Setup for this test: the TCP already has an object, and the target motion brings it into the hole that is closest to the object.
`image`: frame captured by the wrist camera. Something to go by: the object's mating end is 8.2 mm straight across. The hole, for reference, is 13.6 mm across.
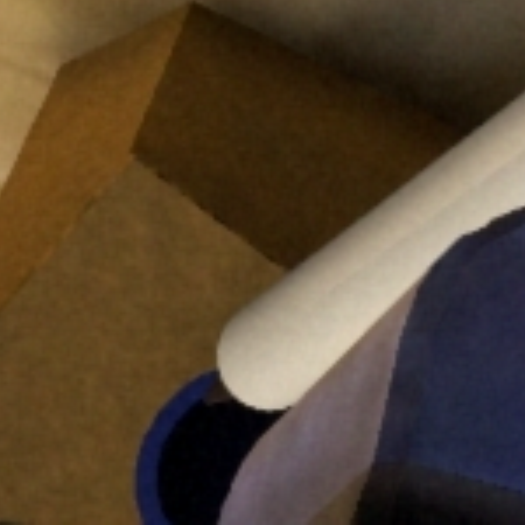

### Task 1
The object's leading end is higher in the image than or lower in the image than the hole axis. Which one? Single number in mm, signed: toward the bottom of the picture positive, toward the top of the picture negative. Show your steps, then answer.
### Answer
Leading end at (207, 399), hole at (244, 469)
Gap along the axis ≈ 3.4 mm
Pushed straight in, it lands at (204, 398)
Its miss has a component of 72.1 px toward the top of the picture
Scale that way ≈ 12.98 px/mm
Offset = 72.1 / 12.98 = 5.6 mm
So: -5.6
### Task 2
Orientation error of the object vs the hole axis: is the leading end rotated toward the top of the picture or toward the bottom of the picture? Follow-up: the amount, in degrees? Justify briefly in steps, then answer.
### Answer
Leading end at (207, 399)
50 mm back along its center line: (446, 231)
If it were straight, that would be at (266, 416)
The difference has a component of 186.8 px toward the top of the picture
At about 16.86 px/mm, that's 186.8 / 16.86 = 11.1 mm
Its tail end leans asin(11.1 / 50) = 13° that way, so its leading end points toward the bottom of the picture
So: 13 degrees down
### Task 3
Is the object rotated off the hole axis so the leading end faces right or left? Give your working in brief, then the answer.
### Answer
Leading end at (207, 399)
50 mm back along its center line: (446, 231)
If it were straight, that would be at (266, 416)
The difference has a component of 169.8 px right
At about 16.51 px/mm, that's 169.8 / 16.51 = 10.3 mm
Its tail end leans asin(10.3 / 50) = 12° that way, so its leading end points left
So: left
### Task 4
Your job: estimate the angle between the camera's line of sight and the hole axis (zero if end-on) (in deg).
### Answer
6
